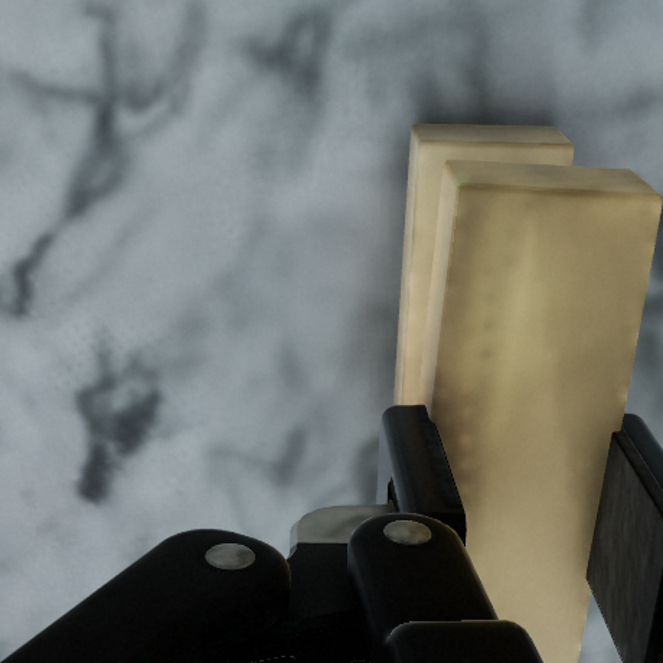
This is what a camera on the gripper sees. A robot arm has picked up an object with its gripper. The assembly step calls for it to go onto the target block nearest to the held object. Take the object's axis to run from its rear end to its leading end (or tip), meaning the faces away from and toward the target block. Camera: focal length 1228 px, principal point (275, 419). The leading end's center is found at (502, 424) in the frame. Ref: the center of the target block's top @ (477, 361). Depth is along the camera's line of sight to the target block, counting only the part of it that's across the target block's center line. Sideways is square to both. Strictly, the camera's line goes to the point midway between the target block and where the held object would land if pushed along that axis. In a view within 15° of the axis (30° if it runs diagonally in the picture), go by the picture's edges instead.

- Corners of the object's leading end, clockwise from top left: (443, 157), (634, 167), (551, 647), (390, 639)
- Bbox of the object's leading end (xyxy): [390, 157, 634, 647]
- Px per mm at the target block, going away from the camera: 5.3
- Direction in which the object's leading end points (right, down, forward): [0.01, -0.41, 0.91]
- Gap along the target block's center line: 37.2 mm
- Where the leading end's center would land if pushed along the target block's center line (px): (468, 331)
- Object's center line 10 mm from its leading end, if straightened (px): (513, 455)

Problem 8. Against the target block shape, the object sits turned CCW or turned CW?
CW

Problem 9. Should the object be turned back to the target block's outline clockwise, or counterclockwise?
counterclockwise

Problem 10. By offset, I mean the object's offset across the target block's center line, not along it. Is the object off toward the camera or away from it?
toward

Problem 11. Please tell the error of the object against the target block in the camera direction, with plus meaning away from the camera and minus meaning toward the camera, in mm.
-5.8 mm

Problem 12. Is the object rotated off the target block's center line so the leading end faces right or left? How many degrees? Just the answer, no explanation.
Left, 1°
